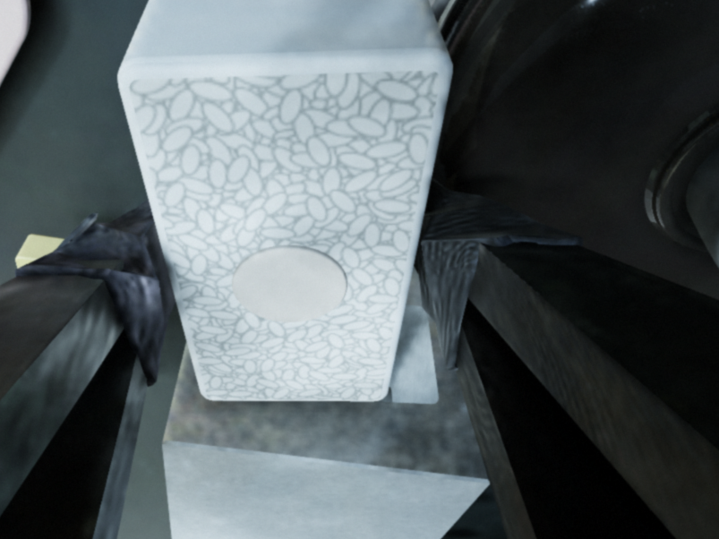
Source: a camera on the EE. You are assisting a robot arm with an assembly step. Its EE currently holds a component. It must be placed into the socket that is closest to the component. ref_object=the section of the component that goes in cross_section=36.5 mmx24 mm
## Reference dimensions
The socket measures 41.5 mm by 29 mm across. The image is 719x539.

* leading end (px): [294, 353]
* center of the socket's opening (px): [346, 343]
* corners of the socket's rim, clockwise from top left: [265, 286], [426, 307], [440, 408], [253, 385]
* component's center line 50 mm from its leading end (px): [286, 158]
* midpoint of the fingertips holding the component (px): [289, 203]
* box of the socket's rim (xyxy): [253, 286, 440, 408]
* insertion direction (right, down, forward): [-0.10, 0.69, 0.71]
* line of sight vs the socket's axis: 38°
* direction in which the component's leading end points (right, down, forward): [0.05, 0.68, 0.73]
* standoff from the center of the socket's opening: 1.1 cm
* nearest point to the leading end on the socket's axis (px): [355, 314]
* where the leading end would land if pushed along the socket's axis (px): [288, 382]
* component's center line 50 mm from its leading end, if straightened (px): [336, 155]
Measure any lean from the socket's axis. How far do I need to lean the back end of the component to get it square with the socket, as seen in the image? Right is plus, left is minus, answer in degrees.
8°
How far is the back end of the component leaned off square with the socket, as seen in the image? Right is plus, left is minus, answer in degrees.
-8°
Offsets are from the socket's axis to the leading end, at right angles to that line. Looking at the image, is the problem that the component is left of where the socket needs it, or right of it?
It's left of it.
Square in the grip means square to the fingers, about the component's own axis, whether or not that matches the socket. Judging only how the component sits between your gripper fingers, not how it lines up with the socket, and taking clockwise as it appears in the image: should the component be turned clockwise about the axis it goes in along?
No
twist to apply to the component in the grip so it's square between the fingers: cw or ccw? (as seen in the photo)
ccw
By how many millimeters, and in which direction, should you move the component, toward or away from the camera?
15 mm away from the camera
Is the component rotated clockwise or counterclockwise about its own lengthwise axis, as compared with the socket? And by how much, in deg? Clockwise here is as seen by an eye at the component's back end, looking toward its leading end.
counterclockwise, 3°
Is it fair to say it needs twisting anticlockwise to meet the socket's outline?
No
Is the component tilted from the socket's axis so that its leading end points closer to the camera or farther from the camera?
farther
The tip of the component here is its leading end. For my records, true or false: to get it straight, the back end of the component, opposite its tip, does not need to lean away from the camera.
False
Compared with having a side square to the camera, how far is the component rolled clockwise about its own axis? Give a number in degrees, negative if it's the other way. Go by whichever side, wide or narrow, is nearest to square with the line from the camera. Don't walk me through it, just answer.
2
